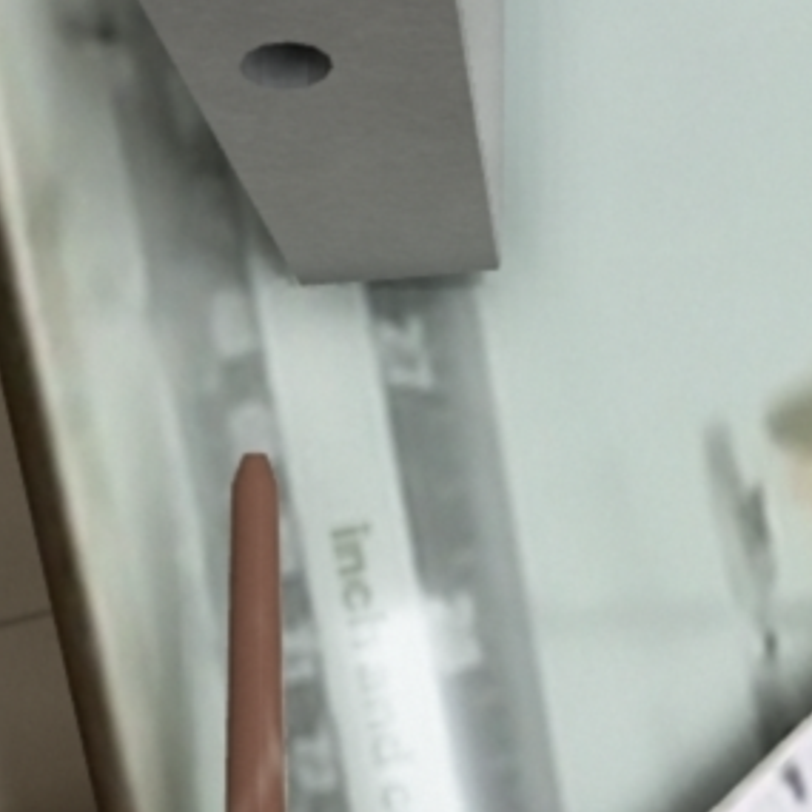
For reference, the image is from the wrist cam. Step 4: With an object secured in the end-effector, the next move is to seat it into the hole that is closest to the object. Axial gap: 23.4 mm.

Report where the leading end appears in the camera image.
(254, 454)
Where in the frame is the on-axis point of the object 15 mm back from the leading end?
(255, 685)
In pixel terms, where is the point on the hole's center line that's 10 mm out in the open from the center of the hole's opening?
(286, 231)
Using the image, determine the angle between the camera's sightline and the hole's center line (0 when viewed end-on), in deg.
64
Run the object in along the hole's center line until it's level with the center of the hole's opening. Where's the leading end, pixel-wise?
(253, 79)
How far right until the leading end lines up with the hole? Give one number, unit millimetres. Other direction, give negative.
2.1
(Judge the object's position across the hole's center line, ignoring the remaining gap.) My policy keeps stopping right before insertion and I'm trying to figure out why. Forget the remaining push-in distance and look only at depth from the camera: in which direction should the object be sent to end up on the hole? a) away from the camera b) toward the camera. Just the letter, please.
b
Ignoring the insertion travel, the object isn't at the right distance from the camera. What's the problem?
It's too far from the camera.
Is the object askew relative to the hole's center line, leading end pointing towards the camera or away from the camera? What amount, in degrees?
5 degrees towards
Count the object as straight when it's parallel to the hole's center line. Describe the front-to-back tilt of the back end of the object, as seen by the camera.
Leaning away from the camera
